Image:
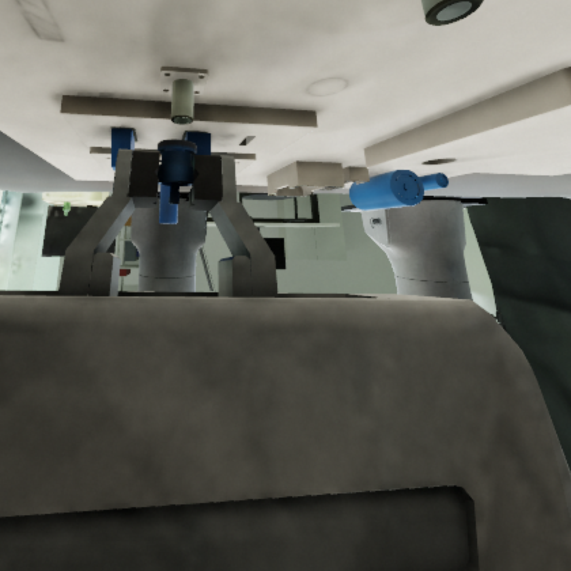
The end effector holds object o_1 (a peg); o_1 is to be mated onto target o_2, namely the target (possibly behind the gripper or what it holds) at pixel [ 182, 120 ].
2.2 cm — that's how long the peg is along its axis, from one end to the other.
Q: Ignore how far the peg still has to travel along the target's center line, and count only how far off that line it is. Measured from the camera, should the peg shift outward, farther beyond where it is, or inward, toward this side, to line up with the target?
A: Inward
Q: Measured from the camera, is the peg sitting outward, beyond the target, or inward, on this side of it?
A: Outward
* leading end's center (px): (177, 144)
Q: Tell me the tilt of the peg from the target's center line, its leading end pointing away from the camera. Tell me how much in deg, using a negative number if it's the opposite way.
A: -2
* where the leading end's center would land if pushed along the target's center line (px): (177, 124)
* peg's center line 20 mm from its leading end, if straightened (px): (175, 198)
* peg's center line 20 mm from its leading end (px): (174, 198)
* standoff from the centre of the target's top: 8.0 mm
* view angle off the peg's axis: 75 degrees
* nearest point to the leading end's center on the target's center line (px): (181, 141)
